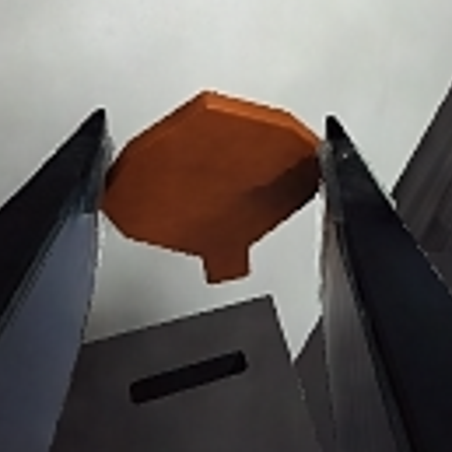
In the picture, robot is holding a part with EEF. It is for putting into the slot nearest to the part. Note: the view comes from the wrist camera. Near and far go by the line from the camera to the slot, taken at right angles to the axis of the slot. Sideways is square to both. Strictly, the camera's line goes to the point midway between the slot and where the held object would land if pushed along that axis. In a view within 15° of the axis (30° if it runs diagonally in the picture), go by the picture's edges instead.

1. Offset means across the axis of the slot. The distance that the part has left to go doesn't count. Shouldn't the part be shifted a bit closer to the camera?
Yes

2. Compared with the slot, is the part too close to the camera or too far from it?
Too far

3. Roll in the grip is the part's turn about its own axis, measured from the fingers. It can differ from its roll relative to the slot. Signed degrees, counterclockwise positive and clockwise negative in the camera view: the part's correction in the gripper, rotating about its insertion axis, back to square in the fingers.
-12.3°

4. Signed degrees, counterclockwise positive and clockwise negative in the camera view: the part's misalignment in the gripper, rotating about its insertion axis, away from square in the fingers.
12.3°

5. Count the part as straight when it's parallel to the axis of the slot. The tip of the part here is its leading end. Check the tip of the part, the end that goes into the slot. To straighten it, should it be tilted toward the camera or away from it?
Toward the camera

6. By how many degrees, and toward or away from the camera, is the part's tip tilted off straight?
11.6 degrees, away from the camera.

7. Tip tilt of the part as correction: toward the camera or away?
As correction, the tip should be tilted 11.6° toward the camera.

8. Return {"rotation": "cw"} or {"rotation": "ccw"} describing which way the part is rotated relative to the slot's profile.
{"rotation": "cw"}

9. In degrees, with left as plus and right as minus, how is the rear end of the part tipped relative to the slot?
+10.4°
